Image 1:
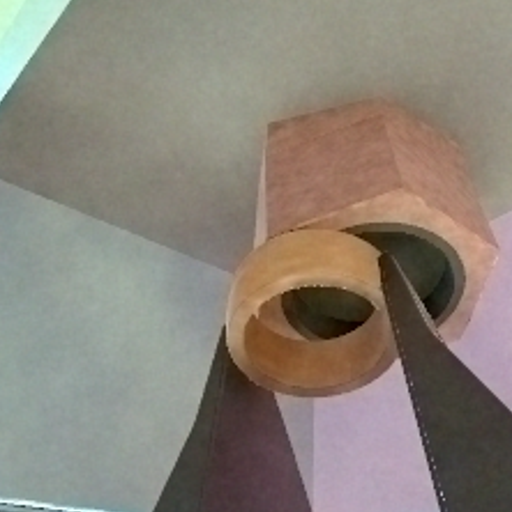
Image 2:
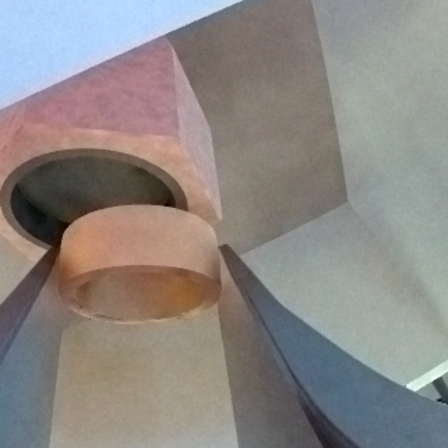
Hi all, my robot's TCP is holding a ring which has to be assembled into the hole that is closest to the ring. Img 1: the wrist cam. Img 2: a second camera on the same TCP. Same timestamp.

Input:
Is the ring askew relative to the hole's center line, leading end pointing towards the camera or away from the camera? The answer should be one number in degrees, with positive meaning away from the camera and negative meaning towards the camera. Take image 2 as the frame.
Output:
-4.8

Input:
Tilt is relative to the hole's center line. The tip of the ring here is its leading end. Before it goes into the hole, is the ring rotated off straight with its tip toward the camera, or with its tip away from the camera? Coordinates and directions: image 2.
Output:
It's rotated with its tip toward the camera.

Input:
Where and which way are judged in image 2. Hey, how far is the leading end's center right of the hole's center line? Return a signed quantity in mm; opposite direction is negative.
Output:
12.1

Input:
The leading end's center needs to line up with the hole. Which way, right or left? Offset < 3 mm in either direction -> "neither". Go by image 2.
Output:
Left

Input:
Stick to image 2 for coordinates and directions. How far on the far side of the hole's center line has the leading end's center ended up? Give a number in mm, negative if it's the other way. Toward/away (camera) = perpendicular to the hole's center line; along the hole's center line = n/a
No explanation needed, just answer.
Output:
10.1

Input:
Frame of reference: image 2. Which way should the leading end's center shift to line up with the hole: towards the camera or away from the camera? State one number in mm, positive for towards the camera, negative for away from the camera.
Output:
10.1
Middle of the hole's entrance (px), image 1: (373, 293)
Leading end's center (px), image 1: (314, 294)
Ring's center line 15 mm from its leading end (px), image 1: (316, 338)
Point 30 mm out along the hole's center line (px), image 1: (392, 390)
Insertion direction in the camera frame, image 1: [-0.09, -0.64, 0.76]
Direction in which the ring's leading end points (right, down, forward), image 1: [-0.05, -0.59, 0.81]
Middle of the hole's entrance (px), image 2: (93, 212)
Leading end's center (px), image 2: (139, 243)
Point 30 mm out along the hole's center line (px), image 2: (86, 321)
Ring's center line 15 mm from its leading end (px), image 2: (140, 296)
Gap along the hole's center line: 2.7 mm
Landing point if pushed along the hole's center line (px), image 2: (139, 235)
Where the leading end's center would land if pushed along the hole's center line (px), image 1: (313, 286)

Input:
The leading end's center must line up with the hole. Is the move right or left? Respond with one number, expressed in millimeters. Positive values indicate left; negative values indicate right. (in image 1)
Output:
-14.7
